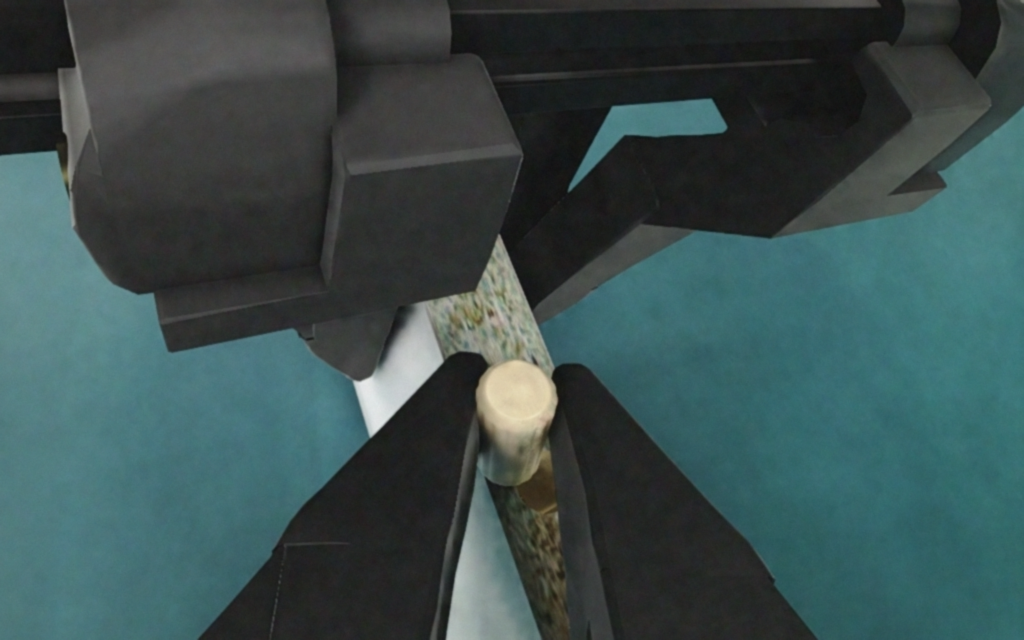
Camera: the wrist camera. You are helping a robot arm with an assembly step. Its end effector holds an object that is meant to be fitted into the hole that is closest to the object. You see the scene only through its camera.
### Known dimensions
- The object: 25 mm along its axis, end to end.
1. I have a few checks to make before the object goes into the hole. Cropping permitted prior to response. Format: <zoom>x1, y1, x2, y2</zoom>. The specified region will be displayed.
<zoom>360, 280, 720, 640</zoom>
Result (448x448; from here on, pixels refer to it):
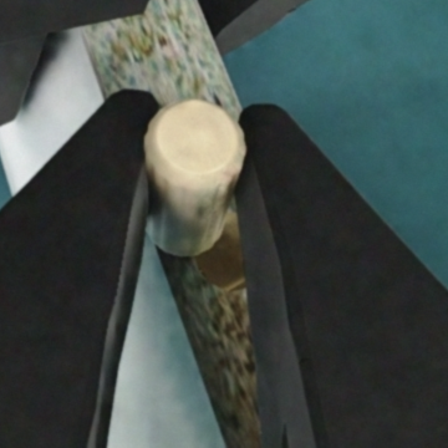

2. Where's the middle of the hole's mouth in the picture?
(231, 250)

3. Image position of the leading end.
(182, 223)

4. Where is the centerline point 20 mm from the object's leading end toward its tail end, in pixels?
(193, 155)

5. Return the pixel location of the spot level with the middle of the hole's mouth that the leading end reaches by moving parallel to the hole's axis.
(171, 233)

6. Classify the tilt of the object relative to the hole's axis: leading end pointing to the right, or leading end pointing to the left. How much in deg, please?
Right, 15°

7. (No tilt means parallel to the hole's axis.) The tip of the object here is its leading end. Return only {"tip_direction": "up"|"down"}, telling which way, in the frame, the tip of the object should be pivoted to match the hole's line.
{"tip_direction": "down"}

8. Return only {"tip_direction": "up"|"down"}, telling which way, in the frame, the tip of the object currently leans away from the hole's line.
{"tip_direction": "up"}

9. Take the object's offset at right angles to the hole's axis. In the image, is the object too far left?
Yes

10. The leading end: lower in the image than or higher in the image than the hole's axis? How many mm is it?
Higher, 1.2 mm
